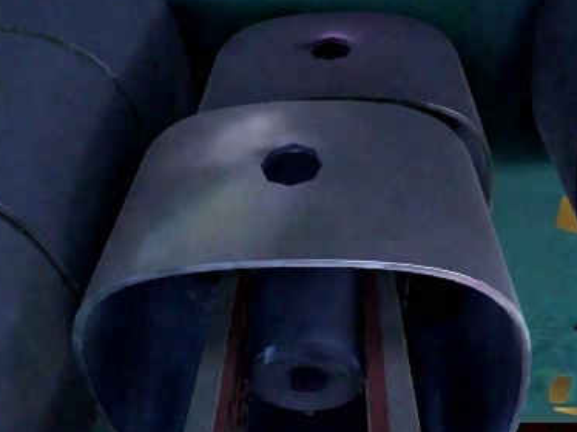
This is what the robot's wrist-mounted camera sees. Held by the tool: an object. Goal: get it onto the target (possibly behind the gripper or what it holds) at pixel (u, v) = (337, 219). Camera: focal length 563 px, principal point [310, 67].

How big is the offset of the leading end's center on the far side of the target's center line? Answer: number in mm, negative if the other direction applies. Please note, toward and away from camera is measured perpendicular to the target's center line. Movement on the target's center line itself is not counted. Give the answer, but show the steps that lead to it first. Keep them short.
Leading end at [310, 230], target at [337, 219]
Gap along the axis ≈ 8.5 mm
Pushed straight on, it lands at [312, 204]
Its miss has a component of 14.3 px nearer to the camera
Scale that way ≈ 2.56 px/mm
Offset = 14.3 / 2.56 = 5.6 mm
Final answer: -5.6

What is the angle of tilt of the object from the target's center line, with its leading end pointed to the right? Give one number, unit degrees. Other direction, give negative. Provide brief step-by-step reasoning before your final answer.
Leading end at [310, 230]
30 mm back along its center line: [306, 342]
If it were straight, that would be at [304, 345]
The difference has a component of 1.9 px to the right
At about 4.82 px/mm, that's 1.9 / 4.82 = 0.4 mm
Its rear end leans asin(0.4 / 30) = 1° that way, so its leading end points to the left
Final answer: -1

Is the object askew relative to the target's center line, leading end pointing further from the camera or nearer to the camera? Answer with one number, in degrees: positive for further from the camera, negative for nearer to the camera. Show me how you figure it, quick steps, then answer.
Leading end at [310, 230]
30 mm back along its center line: [306, 342]
If it were straight, that would be at [304, 345]
The difference has a component of 2.6 px nearer to the camera
At about 2.66 px/mm, that's 2.6 / 2.66 = 1.0 mm
Its rear end leans asin(1.0 / 30) = 2° that way, so its leading end points further from the camera
Final answer: 2
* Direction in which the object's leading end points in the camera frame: [0.03, -0.53, 0.84]
